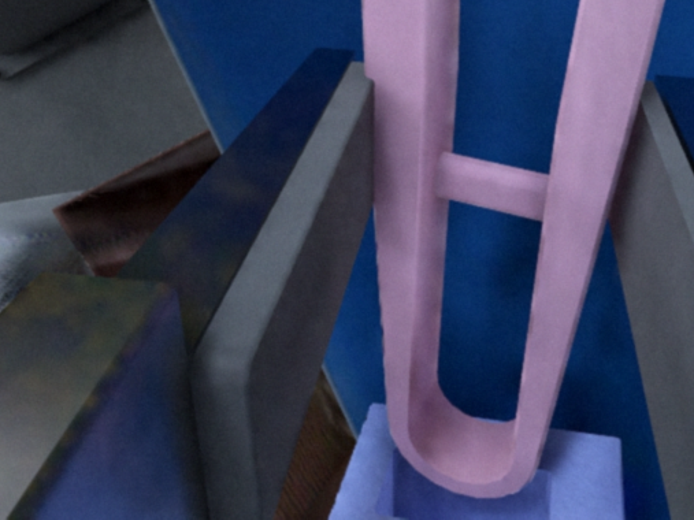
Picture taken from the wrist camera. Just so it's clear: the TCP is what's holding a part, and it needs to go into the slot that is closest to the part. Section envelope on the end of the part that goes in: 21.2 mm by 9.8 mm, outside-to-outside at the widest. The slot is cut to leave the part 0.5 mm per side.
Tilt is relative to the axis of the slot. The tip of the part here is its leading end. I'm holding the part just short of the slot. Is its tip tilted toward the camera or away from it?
Away from the camera.

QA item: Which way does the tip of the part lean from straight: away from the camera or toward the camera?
The tip leans 5° away from the camera.

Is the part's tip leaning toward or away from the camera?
It's leaning away from the camera.

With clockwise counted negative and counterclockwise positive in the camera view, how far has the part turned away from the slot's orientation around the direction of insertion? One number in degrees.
-9°

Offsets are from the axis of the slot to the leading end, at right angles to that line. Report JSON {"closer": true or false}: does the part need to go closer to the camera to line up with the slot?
{"closer": true}

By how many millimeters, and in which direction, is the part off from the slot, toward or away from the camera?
2.0 mm away from the camera

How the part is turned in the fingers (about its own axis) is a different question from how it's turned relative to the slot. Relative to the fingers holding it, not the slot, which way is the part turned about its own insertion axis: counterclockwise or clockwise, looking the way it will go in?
Clockwise

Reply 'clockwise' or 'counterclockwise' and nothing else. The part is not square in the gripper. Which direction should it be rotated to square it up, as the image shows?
counterclockwise

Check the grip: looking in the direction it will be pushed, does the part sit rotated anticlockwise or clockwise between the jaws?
It sits rotated clockwise between the jaws.

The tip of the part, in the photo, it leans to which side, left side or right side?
left
